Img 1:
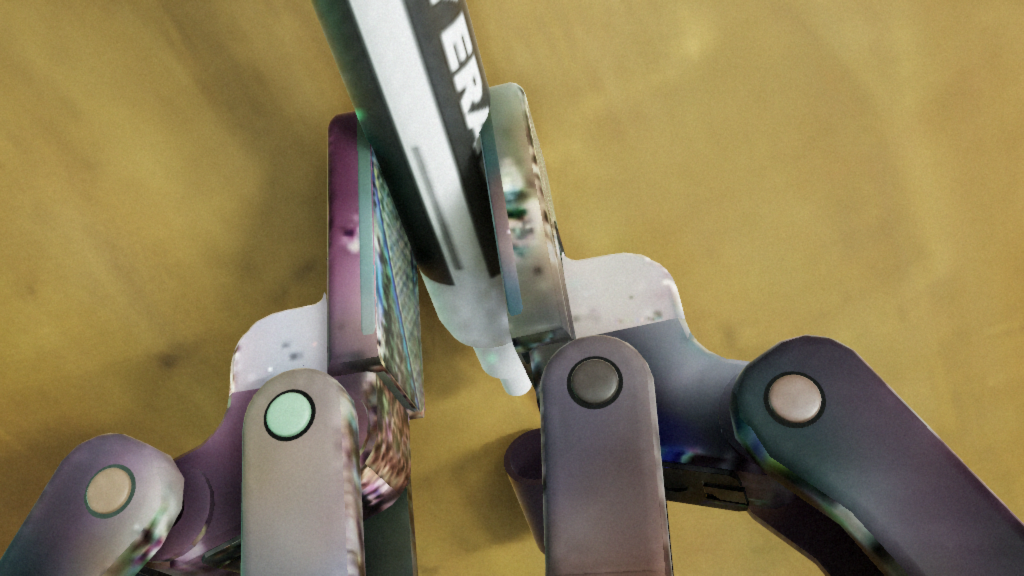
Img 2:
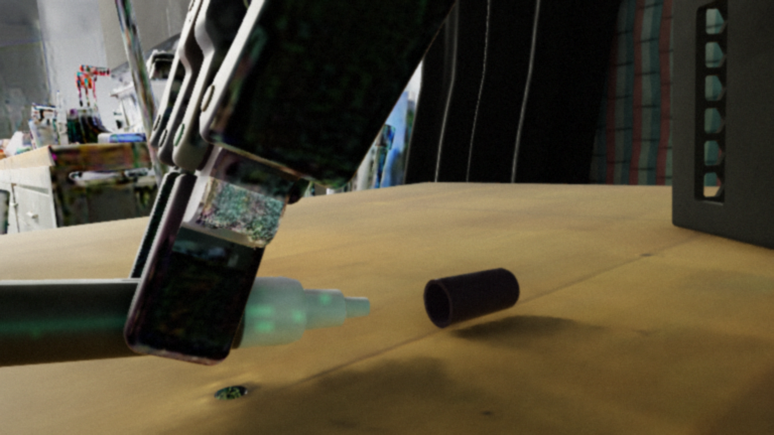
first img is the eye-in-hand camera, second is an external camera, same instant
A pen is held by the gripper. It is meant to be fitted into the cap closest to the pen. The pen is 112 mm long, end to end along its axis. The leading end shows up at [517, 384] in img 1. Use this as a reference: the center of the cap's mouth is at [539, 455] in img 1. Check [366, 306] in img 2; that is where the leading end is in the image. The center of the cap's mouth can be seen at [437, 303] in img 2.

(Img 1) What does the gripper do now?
Tilt the pen's back end 9 degrees away from the viewer, pivoting on its leading end. Move the pen 3.6 mm away from the viewer. Then push it straight in.
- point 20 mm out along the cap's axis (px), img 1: [515, 383]
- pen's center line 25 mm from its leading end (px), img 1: [486, 290]
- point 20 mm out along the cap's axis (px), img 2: [378, 317]
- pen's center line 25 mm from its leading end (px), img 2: [277, 310]
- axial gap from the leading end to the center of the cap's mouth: 23.1 mm
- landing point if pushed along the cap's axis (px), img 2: [434, 291]
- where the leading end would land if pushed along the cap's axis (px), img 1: [545, 468]
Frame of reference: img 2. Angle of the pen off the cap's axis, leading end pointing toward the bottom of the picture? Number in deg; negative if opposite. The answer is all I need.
9
